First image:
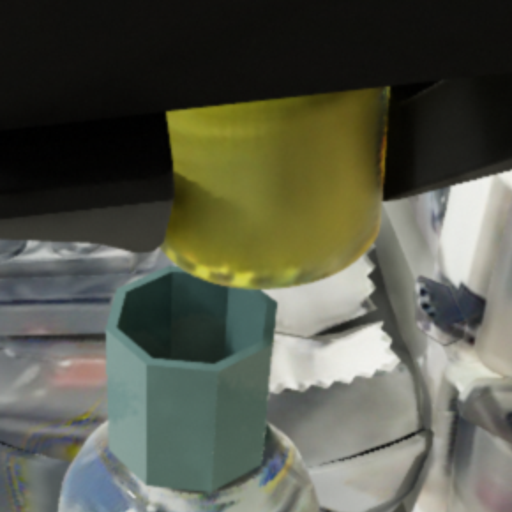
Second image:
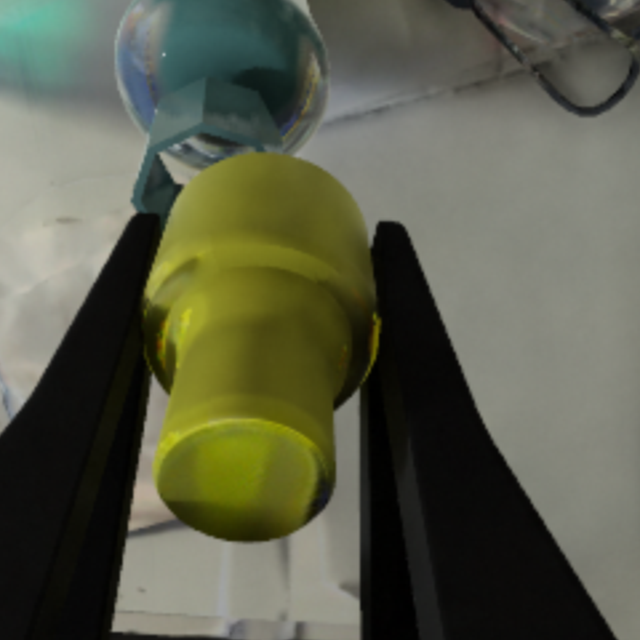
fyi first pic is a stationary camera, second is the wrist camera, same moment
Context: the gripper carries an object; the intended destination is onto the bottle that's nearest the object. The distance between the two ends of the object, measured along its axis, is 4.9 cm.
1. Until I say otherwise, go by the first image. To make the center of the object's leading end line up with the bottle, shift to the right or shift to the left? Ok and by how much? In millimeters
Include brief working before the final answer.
Leading end at (263, 226), bottle at (192, 315)
Gap along the axis ≈ 13.9 mm
Pushed straight on, it lands at (256, 314)
Its miss has a component of 63.9 px to the right
Scale that way ≈ 7.51 px/mm
Offset = 63.9 / 7.51 = 8.5 mm
So: left, 8.5 mm

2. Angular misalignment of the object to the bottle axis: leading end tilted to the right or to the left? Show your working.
Leading end at (263, 226)
10 mm back along its center line: (263, 155)
If it were straight, that would be at (269, 156)
The difference has a component of 6.0 px to the left
At about 8.39 px/mm, that's 6.0 / 8.39 = 0.7 mm
Its rear end leans asin(0.7 / 10) = 4° that way, so its leading end points to the right
So: right

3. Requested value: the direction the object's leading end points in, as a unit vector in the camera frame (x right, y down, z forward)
[0.11, 0.74, 0.66]

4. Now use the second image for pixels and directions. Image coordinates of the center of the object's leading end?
(266, 245)

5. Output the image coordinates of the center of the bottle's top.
(209, 195)

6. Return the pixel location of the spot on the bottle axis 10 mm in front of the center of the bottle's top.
(206, 225)

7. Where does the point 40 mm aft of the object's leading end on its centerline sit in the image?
(248, 426)

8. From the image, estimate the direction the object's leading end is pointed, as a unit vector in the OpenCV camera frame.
[0.04, -0.34, 0.94]

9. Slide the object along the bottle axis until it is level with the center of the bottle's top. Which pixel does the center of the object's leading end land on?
(264, 202)

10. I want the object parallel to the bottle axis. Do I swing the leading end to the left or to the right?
left

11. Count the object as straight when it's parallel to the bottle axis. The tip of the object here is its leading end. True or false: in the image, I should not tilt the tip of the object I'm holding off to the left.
False
